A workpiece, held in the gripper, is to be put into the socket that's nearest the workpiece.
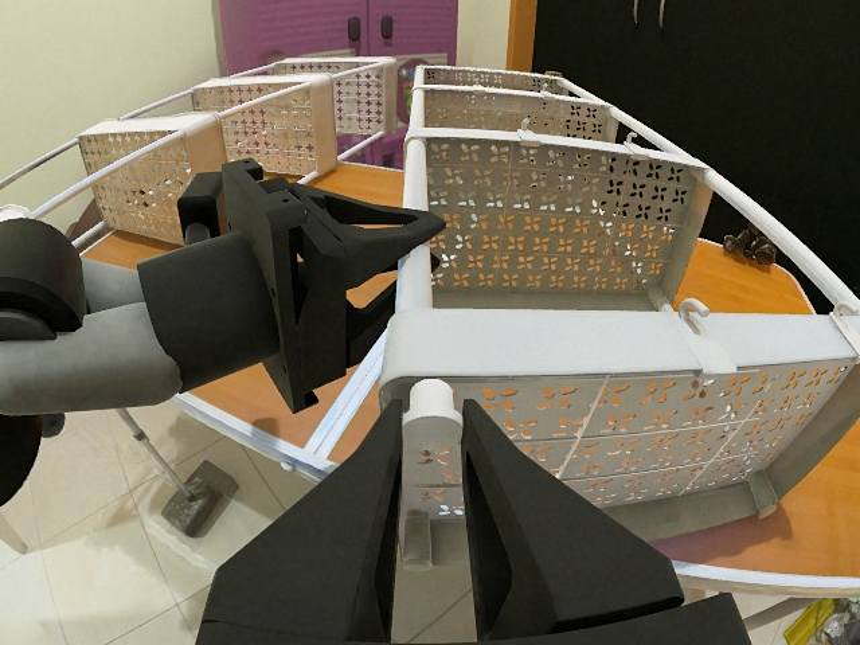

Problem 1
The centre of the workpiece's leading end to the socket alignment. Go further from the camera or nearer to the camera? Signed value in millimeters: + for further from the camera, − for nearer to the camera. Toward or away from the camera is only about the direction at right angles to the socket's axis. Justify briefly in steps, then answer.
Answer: Leading end at (431, 391), socket at (410, 396)
Gap along the axis ≈ 2.6 mm
Pushed straight in, it lands at (431, 384)
Its miss has a component of 12.0 px nearer to the camera
Scale that way ≈ 2.01 px/mm
Offset = 12.0 / 2.01 = 6.0 mm
Final answer: 6.0
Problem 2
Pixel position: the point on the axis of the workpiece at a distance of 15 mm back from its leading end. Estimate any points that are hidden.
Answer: (432, 432)
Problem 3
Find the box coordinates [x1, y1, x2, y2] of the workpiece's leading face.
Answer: [410, 377, 452, 404]
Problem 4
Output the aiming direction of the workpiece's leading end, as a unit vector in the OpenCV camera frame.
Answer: [-0.01, -0.67, 0.75]
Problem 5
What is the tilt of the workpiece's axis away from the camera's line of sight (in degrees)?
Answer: 51°
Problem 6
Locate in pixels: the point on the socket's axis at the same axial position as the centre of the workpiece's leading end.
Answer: (410, 403)
